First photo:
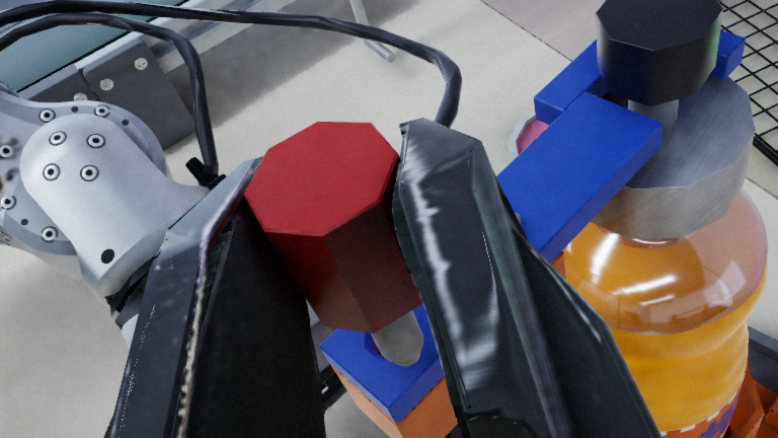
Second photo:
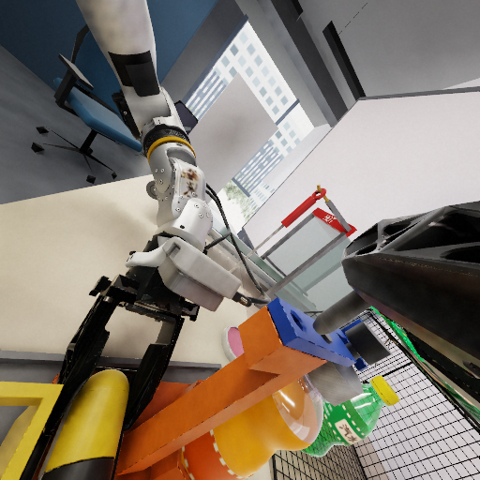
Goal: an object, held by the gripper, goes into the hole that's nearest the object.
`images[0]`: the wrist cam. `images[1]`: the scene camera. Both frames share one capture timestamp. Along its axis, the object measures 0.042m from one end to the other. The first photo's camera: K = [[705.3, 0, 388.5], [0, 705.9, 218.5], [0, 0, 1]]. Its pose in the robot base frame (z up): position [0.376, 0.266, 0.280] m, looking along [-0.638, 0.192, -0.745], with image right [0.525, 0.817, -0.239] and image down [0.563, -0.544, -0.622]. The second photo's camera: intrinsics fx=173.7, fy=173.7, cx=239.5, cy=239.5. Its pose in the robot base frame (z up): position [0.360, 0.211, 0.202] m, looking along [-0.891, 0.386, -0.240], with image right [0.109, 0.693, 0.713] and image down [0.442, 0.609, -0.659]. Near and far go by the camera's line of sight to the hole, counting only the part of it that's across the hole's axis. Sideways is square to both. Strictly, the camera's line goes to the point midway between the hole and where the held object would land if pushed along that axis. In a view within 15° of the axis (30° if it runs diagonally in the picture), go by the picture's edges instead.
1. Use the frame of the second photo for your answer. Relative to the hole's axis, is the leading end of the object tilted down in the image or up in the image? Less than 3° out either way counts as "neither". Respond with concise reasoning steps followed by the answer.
Leading end at (315, 329)
10 mm back along its center line: (337, 315)
If it were straight, that would be at (337, 315)
The difference has a component of 0.7 px up in the image
At about 3.26 px/mm, that's 0.7 / 3.26 = 0.2 mm
Its tail end leans asin(0.2 / 10) = 1° that way, so its leading end points down in the image
So: neither
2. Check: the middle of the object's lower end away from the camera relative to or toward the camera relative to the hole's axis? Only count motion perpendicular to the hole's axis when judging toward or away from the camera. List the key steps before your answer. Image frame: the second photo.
The second photo: leading end at (315, 329), hole at (298, 320)
The first photo: leading end at (407, 354), hole at (393, 333)
Let g be the gap along the axis, d the offset away from the second photo's camera, and s the offset downward in the second photo
s ≈ 6.0 mm
In the second photo it looks 3.6 mm out along the axis: 0.96 g + 0.27 d - 0.01 s = 3.6
In the first photo it looks 0.5 mm across the axis (right is positive): 0.71 d + 0.71 s = 0.5
Solving: g = 5.3 mm, d = -5.3 mm
So: toward
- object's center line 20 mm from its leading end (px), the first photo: (372, 282)
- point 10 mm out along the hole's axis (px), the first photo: (378, 302)
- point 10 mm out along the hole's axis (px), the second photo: (317, 307)
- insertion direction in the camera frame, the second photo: [-0.71, 0.66, 0.24]
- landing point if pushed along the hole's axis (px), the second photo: (305, 337)
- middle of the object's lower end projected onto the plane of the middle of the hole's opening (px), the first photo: (414, 370)
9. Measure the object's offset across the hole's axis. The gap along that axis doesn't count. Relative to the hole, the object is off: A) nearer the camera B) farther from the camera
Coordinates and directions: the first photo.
A
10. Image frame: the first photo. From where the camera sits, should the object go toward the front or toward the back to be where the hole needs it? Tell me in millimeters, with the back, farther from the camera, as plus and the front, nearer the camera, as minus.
+8.0 mm
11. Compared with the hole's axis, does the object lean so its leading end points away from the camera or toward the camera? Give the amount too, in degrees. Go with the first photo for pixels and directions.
1° toward
